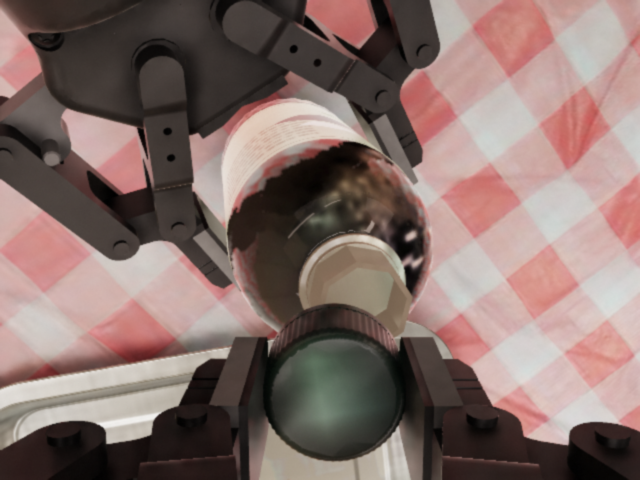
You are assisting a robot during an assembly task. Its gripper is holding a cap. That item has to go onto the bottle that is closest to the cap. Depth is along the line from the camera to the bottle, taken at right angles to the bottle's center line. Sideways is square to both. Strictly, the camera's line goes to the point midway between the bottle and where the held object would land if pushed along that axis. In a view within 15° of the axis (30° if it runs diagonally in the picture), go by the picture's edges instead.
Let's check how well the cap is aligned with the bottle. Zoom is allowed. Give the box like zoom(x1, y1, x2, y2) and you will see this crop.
zoom(180, 180, 450, 450)
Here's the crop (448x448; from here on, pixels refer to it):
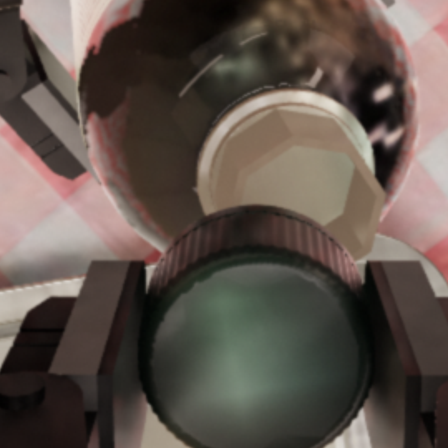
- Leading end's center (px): (255, 308)
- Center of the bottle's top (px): (306, 213)
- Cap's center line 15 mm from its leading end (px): (256, 355)
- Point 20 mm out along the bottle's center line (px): (337, 270)
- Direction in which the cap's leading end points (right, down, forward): [0.01, -0.22, 0.98]
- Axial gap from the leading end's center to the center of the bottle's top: 16.6 mm
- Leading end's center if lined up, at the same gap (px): (331, 260)
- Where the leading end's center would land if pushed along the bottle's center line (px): (237, 257)
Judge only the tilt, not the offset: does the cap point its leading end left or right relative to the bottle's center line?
Right
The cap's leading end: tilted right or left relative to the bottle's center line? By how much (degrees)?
Right, 7°
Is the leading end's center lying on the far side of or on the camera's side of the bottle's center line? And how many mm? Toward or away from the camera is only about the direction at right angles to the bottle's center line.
Far side, 2.0 mm
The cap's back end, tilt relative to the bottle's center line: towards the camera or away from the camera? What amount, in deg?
Towards, 8°
